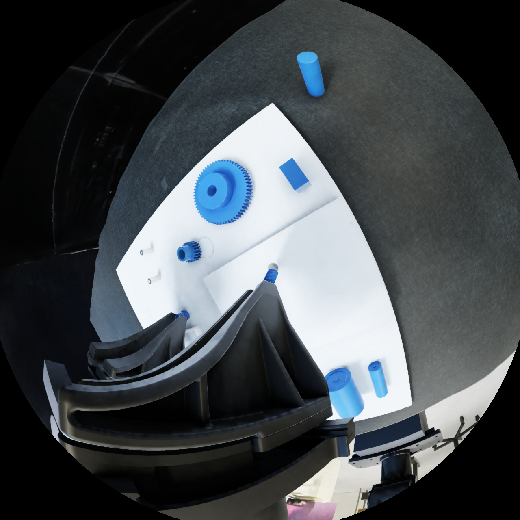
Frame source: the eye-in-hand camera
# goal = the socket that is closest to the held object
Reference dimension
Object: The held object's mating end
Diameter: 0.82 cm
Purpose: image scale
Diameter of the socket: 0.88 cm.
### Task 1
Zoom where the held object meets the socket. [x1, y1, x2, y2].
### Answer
[230, 210, 330, 310]
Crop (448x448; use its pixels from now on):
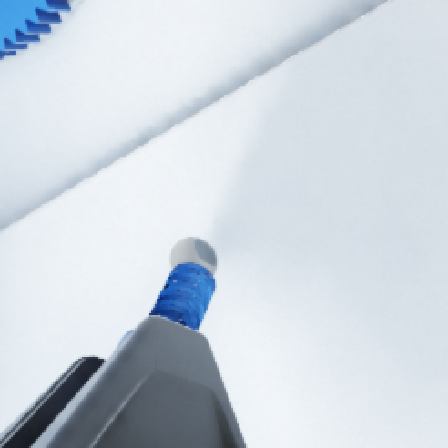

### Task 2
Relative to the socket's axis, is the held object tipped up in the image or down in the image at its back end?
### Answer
down

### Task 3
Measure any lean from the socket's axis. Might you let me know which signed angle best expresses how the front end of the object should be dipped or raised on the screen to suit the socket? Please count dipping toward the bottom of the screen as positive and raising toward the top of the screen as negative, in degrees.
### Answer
+20°

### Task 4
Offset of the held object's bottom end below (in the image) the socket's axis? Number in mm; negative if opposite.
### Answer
0.5
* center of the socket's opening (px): [193, 261]
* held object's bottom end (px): [192, 280]
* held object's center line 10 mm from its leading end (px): [176, 316]
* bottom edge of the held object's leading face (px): [194, 300]
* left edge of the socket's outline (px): [170, 258]
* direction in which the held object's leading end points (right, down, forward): [0.32, -0.53, 0.79]
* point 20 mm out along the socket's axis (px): [153, 292]
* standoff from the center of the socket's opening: 9.9 mm
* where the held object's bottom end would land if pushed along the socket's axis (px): [210, 266]
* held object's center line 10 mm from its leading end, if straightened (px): [172, 297]
